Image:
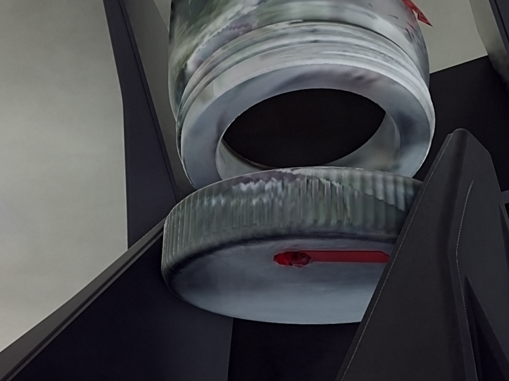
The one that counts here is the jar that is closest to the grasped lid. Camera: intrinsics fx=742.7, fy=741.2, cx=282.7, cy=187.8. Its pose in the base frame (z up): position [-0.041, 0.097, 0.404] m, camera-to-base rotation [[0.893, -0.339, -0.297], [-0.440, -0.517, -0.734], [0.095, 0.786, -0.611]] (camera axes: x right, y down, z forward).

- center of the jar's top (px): [308, 155]
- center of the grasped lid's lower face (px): [315, 230]
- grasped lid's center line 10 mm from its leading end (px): [316, 284]
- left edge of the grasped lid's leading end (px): [168, 235]
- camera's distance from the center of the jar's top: 13.3 cm
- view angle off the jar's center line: 50 deg
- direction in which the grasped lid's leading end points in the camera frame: [0.00, -0.91, 0.41]
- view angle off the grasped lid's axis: 69 deg
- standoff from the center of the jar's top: 11.5 mm
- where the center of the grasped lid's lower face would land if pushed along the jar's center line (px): [307, 179]
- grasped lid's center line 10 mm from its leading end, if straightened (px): [322, 279]
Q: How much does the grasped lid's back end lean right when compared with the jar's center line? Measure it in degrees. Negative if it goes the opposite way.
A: -7
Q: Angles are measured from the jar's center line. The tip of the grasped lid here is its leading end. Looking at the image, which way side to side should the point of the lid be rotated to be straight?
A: Left
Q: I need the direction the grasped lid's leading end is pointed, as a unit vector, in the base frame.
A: [0.19, 0.17, -0.97]
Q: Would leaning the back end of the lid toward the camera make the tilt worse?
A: No
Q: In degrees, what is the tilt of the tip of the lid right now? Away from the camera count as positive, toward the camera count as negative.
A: -13°
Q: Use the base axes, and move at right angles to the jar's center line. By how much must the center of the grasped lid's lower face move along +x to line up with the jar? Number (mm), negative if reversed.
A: 3.0
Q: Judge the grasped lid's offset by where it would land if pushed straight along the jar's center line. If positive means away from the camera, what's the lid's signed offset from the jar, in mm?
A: +6.9 mm
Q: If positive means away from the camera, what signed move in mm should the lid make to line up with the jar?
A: -6.9 mm
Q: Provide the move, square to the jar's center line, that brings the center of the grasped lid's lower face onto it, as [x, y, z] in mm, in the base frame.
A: [3.0, 6.3, 0.0]
